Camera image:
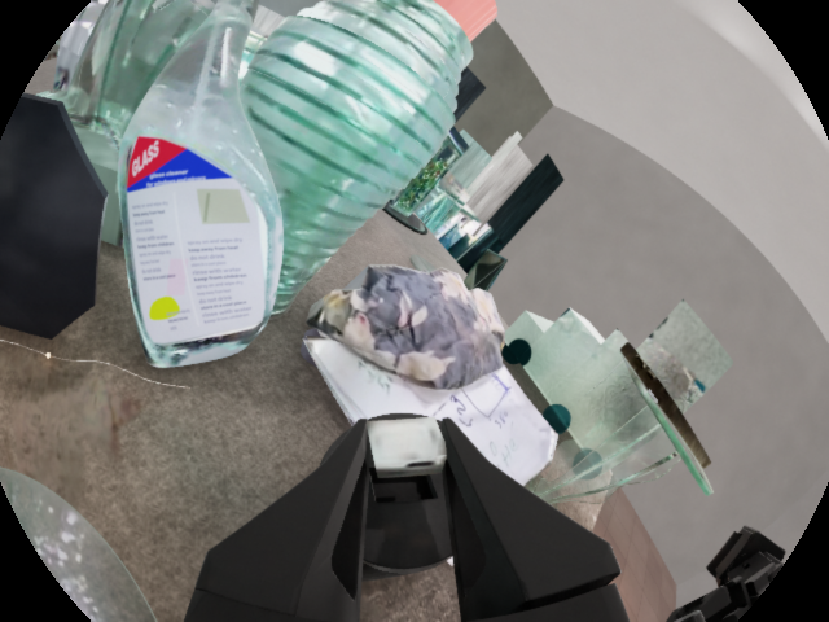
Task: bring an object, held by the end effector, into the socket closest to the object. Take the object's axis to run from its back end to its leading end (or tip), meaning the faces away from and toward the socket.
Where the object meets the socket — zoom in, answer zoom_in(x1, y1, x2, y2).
zoom_in(330, 400, 460, 530)
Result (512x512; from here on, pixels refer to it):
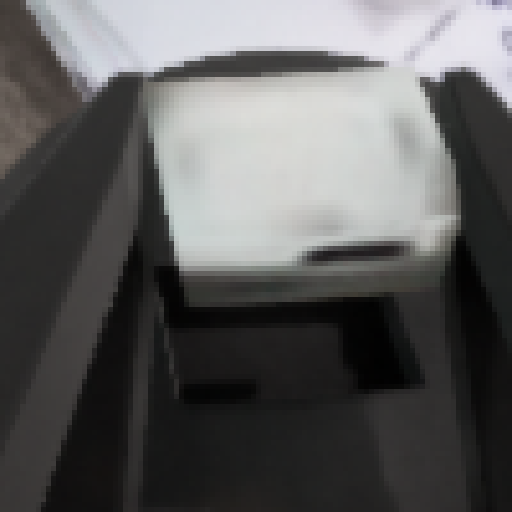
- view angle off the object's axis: 23.9°
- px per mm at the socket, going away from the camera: 8.1
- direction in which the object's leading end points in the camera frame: [-0.03, 0.78, 0.63]
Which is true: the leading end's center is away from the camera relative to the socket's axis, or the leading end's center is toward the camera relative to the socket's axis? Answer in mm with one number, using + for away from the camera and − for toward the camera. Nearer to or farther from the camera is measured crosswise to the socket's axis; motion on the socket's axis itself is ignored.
+2.7
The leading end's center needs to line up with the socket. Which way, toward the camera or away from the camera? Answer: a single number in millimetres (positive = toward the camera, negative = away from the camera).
+2.7
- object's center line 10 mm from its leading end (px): [300, 185]
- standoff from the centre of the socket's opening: 21.3 mm
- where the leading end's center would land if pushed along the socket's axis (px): [300, 306]
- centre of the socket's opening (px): [284, 328]
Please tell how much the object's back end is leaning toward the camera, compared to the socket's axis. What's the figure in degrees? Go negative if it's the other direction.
+1.0
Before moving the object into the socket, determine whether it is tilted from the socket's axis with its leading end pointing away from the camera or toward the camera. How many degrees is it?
1.0° away
